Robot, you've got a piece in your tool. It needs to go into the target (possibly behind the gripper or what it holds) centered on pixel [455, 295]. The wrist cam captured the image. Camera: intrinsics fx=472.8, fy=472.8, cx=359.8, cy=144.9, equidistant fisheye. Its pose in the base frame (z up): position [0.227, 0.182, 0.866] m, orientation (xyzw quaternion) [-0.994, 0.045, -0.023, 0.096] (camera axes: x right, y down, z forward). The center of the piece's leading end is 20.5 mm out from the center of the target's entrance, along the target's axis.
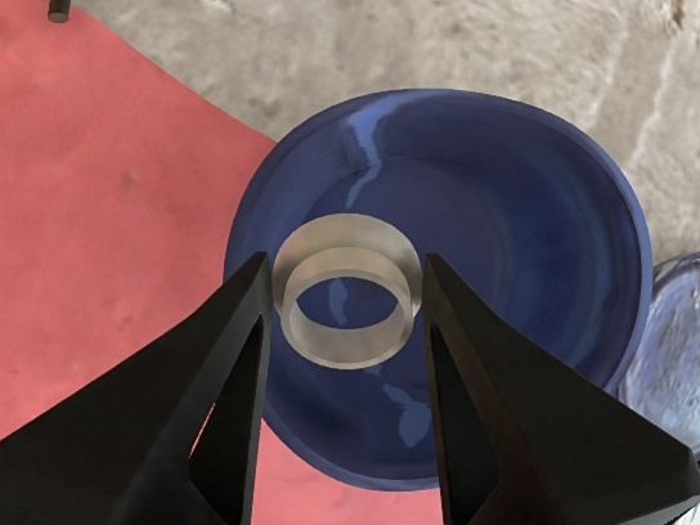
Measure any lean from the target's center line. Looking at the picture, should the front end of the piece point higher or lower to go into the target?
lower

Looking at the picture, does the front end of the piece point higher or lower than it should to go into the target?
higher

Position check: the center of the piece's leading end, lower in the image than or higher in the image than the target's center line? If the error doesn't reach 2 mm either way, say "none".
higher

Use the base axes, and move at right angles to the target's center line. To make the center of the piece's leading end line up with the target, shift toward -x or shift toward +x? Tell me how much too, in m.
0.0325 m +x

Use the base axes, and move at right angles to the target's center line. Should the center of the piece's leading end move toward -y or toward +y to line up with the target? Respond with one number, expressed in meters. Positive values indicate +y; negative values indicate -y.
-0.0107

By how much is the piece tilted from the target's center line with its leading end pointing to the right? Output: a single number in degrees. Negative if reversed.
+0.5

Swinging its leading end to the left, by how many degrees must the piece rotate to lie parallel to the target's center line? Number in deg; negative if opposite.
+0.5

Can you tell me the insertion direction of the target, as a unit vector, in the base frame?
[0.00, 0.00, -1.00]

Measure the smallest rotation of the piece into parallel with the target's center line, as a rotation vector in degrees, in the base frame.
[-29, 3, 0]

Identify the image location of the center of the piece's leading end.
(347, 278)

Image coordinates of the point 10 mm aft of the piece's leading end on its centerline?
(347, 302)

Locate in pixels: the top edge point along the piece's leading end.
(347, 213)

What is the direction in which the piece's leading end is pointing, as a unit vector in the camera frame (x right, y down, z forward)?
[-0.02, -0.32, 0.95]

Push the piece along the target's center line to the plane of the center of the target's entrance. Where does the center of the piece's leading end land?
(346, 272)

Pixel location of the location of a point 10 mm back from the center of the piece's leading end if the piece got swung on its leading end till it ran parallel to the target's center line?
(347, 282)
